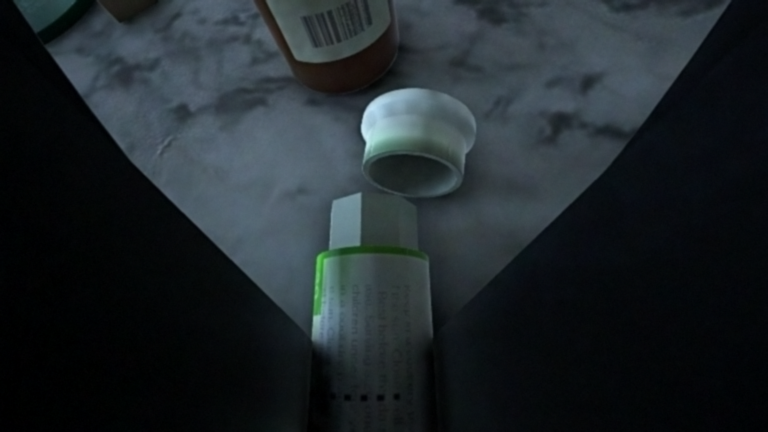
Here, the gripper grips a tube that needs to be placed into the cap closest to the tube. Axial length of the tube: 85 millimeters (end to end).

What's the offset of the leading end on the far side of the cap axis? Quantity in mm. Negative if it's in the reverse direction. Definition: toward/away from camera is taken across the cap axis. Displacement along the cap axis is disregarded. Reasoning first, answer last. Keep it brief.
Leading end at (372, 209), cap at (411, 177)
Gap along the axis ≈ 11.6 mm
Pushed straight in, it lands at (379, 172)
Its miss has a component of 0.1 px towards the camera
Scale that way ≈ 1.57 px/mm
Offset = 0.1 / 1.57 = 0.1 mm
Answer: -0.1

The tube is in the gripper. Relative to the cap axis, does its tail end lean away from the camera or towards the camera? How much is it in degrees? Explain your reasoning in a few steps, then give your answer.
If it were straight, the tube would be seen about 70° from end-on
It's seen about 69° from end-on
Its tail end leans 70 - 69 = 1° towards the camera, so its leading end points away from the camera
Answer: 1 deg towards
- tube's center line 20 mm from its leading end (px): (372, 282)
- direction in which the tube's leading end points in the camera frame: [-0.01, -0.94, 0.34]
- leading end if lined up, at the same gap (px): (406, 214)
